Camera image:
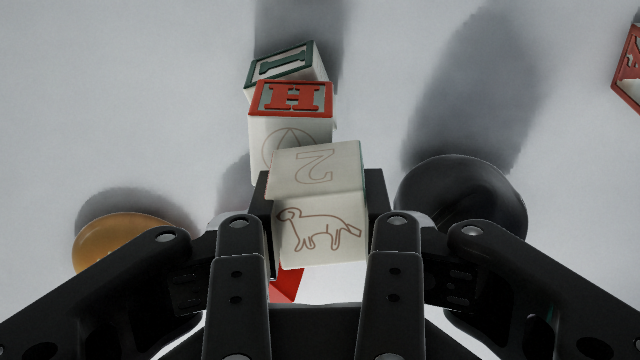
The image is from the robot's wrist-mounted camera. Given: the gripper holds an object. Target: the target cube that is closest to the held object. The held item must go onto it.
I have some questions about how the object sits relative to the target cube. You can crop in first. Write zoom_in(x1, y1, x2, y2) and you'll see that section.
zoom_in(200, 40, 440, 280)
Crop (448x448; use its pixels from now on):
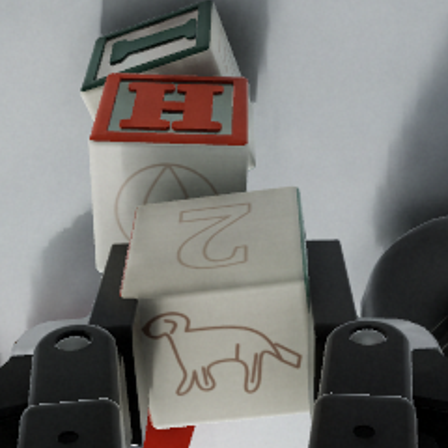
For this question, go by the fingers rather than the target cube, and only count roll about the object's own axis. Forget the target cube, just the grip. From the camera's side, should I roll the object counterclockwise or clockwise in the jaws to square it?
clockwise
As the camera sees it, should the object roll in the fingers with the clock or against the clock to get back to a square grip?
with the clock
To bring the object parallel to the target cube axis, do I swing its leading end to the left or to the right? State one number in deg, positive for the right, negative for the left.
0
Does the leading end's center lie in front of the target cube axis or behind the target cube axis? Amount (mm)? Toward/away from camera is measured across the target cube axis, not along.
behind, 7.3 mm
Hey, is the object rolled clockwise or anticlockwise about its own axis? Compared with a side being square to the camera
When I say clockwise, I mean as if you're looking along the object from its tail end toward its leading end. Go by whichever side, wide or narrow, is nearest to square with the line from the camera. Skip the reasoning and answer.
anticlockwise
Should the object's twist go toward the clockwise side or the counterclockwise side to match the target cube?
clockwise
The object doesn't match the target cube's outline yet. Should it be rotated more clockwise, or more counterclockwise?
It should be rotated more clockwise.
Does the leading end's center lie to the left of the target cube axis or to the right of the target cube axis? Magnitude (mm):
right, 12.1 mm
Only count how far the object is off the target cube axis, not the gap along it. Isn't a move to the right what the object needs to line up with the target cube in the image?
No
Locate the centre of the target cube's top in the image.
(168, 212)
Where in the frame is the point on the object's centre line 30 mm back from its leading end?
(225, 356)
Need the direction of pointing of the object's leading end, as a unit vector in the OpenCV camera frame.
[0.02, -0.54, 0.84]
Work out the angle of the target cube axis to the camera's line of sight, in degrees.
32 degrees
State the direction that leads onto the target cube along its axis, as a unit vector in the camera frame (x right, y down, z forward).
[0.02, -0.57, 0.82]
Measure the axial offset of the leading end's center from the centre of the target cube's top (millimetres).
3.8 mm
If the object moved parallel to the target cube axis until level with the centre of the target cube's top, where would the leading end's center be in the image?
(228, 248)
